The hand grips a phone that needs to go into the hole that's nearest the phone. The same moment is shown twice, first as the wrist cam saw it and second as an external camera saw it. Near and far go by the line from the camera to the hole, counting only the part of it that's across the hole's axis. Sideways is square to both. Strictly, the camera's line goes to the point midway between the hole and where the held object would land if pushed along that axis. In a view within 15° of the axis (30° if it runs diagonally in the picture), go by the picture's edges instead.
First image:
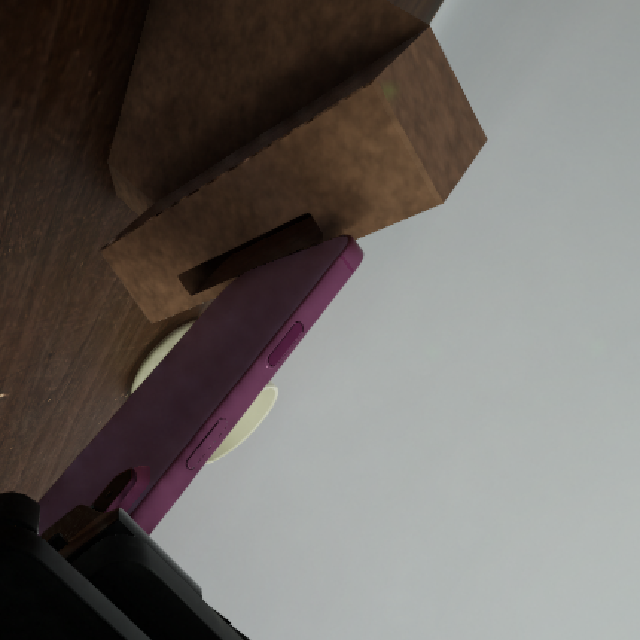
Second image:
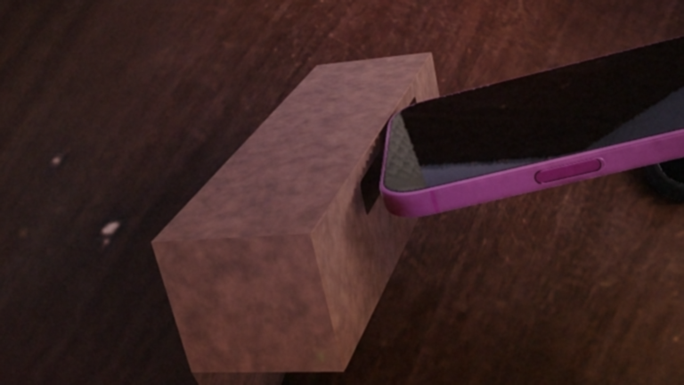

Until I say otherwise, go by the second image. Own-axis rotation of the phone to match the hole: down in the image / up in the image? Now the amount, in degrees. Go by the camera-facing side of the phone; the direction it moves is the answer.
2° up

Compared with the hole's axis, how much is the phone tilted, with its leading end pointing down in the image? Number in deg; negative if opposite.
9

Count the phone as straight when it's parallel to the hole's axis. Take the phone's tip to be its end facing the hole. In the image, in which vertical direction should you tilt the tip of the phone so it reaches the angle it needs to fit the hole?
Up

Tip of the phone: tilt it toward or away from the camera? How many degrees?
Away, 8°

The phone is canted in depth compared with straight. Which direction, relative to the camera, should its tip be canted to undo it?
Away from the camera

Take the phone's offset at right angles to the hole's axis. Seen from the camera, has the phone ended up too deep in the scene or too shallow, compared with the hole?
Too shallow

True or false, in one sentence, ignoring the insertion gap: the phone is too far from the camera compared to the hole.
False, it is not too far from the camera.

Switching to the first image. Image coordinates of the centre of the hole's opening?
(243, 258)

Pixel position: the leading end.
(298, 260)

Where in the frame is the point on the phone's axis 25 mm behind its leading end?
(261, 304)

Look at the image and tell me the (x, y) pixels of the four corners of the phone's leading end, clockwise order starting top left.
(245, 270), (349, 230), (362, 248), (257, 284)

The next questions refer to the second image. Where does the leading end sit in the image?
(386, 161)

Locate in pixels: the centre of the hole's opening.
(393, 150)

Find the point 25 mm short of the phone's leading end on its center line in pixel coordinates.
(465, 142)

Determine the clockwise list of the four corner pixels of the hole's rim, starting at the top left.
(415, 95), (420, 124), (366, 216), (359, 183)

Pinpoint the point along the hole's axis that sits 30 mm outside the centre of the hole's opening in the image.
(481, 143)

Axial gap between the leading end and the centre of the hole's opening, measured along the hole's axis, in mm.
6.1 mm

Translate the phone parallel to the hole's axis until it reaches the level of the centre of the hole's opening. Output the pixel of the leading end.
(367, 163)

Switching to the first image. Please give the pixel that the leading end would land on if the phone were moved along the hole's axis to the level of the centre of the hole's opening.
(305, 251)
